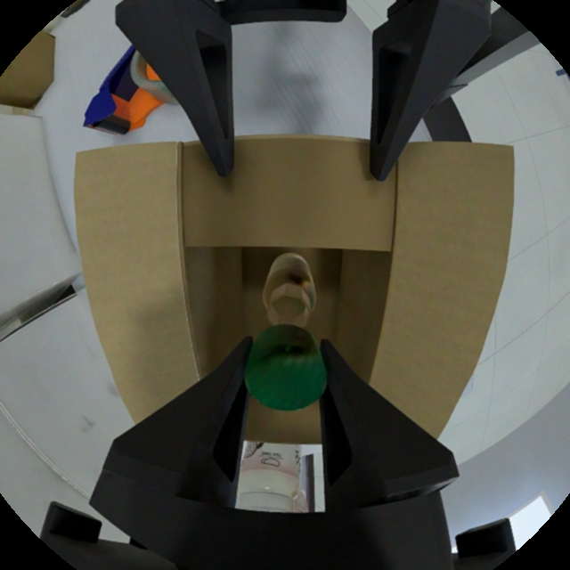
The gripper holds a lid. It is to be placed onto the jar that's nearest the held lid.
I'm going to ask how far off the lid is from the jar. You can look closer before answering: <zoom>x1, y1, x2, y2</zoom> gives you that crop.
<zoom>190, 240, 350, 400</zoom>
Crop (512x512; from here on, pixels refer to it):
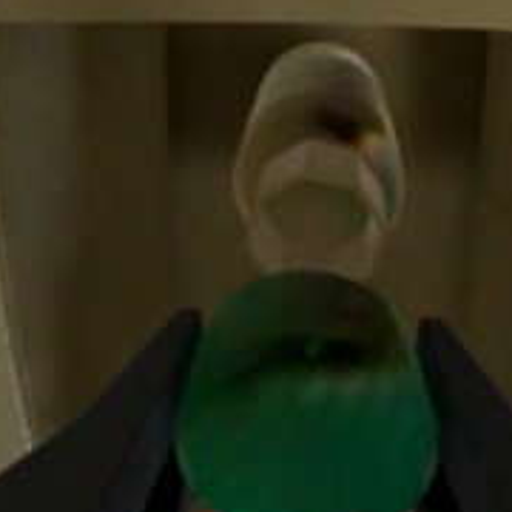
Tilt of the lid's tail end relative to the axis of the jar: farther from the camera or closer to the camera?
closer
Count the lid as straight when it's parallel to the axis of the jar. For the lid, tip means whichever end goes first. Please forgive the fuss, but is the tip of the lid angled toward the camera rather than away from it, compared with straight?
No
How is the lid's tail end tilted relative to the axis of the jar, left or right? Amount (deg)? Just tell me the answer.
1° right
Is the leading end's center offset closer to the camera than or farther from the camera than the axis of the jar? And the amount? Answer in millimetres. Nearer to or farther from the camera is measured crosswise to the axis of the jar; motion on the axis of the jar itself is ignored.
3.8 mm farther
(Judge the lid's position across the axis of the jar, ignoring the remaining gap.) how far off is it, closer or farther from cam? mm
farther, 3.8 mm
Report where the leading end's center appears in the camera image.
(306, 370)
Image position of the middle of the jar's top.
(315, 238)
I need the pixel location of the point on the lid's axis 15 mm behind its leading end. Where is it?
(304, 424)
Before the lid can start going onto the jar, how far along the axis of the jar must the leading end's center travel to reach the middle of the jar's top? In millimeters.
36.8 mm
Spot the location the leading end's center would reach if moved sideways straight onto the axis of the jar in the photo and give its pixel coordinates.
(305, 349)
